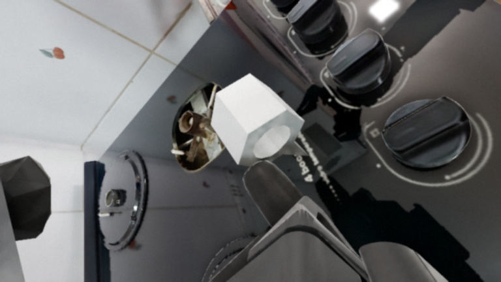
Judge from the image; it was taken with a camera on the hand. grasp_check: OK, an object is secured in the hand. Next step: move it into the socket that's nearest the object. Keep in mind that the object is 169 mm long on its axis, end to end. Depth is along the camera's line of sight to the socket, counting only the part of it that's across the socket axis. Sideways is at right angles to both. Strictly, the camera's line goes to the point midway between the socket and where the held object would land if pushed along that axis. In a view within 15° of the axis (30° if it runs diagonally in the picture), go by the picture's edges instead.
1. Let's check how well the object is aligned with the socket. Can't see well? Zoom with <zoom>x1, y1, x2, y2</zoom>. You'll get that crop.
<zoom>180, 90, 320, 230</zoom>
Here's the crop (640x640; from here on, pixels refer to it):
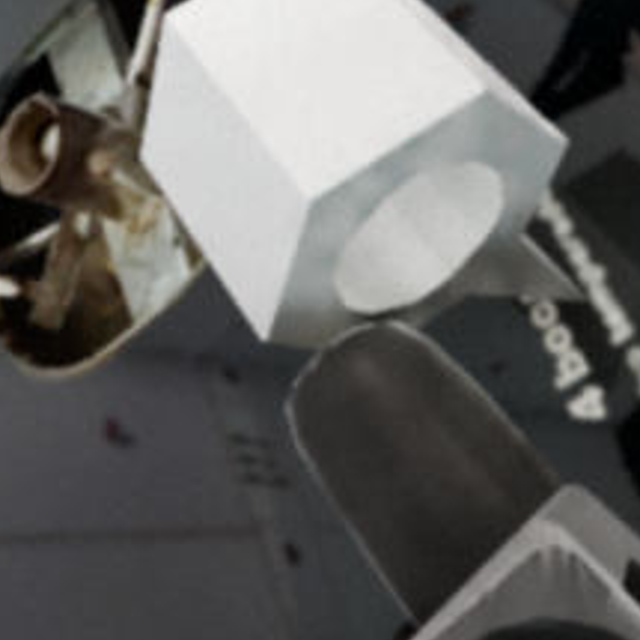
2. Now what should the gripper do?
Swing the object's back end 11° nearer to the camera, pivoting on its leading end. Shift the object 20 mm to the right and 4 mm nearer to the camera. Then slide it straight in.
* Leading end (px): (335, 354)
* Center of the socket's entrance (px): (421, 240)
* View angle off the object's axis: 73°
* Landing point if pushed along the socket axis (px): (321, 335)
